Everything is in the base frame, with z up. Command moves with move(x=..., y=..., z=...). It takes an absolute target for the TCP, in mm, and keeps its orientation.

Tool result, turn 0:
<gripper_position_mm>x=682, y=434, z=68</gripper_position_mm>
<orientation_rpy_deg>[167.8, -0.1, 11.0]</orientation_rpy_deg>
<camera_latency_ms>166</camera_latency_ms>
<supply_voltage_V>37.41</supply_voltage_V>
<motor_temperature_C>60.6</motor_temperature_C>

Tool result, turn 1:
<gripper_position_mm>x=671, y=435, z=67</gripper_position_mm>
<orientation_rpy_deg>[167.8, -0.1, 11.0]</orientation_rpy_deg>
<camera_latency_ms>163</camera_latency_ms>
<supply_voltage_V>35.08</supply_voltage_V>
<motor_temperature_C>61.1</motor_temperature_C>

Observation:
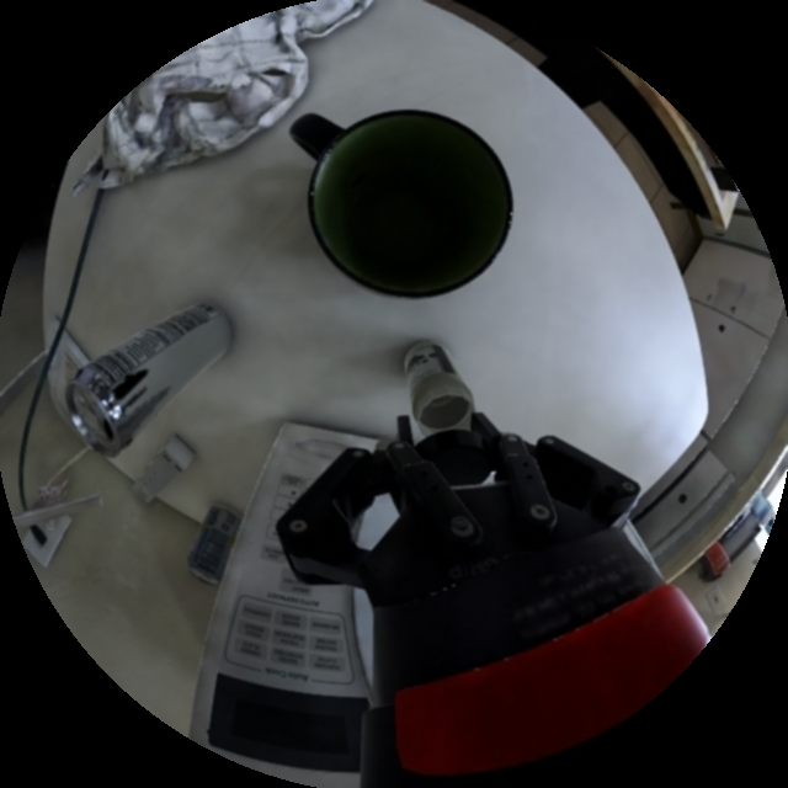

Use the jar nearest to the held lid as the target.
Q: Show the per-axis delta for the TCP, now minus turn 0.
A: x=-11, y=1, z=-1
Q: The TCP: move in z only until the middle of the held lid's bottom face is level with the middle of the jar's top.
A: move(x=671, y=435, z=35)
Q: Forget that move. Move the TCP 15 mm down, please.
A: move(x=671, y=435, z=52)
